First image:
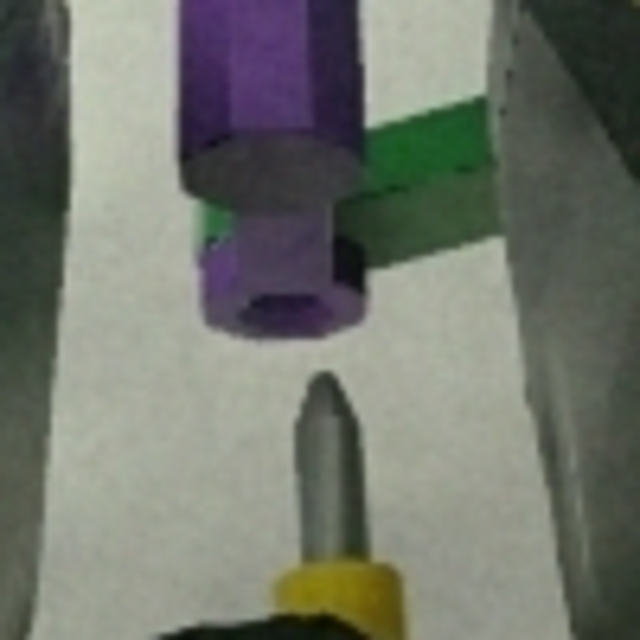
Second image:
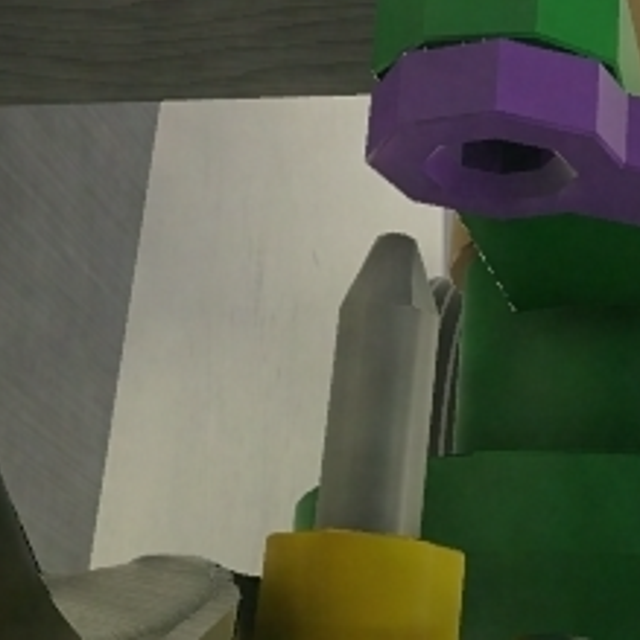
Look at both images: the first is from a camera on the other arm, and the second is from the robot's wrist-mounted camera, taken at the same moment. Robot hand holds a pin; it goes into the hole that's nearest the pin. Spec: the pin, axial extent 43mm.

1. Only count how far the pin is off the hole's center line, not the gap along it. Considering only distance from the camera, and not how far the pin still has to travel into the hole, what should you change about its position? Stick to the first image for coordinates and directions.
Move it closer to the camera
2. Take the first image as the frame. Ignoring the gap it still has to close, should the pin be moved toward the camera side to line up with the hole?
Yes
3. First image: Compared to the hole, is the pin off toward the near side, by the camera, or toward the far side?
Toward the far side, 6.0 mm.
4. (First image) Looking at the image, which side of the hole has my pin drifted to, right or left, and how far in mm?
Right, 3.9 mm
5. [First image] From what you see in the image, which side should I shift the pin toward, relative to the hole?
The left
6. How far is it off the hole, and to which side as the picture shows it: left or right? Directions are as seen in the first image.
3.9 mm to the right
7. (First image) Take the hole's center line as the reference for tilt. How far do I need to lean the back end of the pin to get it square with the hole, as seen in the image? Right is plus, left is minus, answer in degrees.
-1.6°
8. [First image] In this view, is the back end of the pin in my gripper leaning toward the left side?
No
